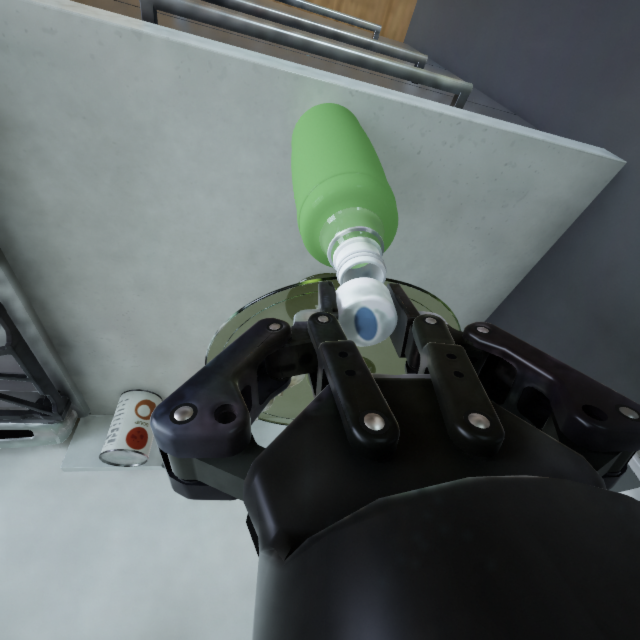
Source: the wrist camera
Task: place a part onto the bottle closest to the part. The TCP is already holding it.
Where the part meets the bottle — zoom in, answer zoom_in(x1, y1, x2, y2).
zoom_in(300, 230, 410, 340)
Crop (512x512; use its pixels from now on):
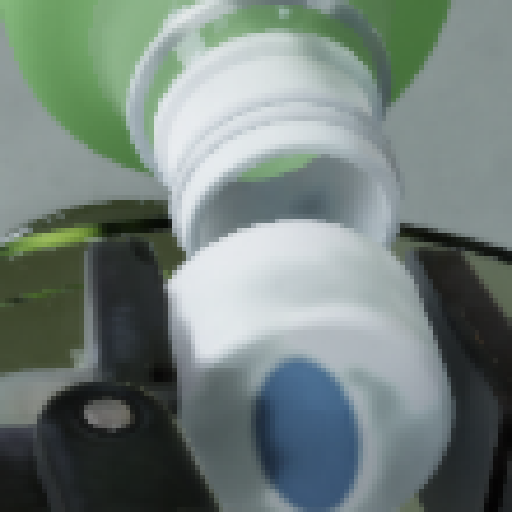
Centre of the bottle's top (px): [293, 230]
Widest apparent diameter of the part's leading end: 281 px
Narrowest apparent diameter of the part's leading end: 223 px
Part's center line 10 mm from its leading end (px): [297, 396]
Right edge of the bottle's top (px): [403, 200]
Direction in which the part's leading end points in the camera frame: [-0.04, -0.62, 0.78]
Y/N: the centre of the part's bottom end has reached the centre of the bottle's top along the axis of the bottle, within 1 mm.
No
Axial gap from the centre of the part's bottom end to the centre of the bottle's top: 19.4 mm
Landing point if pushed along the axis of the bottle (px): [253, 222]
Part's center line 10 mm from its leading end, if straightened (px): [300, 408]
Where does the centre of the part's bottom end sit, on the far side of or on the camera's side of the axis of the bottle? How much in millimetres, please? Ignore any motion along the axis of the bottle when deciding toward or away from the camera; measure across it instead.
2.9 mm to the camera's side
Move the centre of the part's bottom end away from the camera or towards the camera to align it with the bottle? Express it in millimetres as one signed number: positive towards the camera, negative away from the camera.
-2.9
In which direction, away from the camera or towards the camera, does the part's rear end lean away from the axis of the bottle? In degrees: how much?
10 deg towards
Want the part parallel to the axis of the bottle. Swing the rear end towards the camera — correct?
No
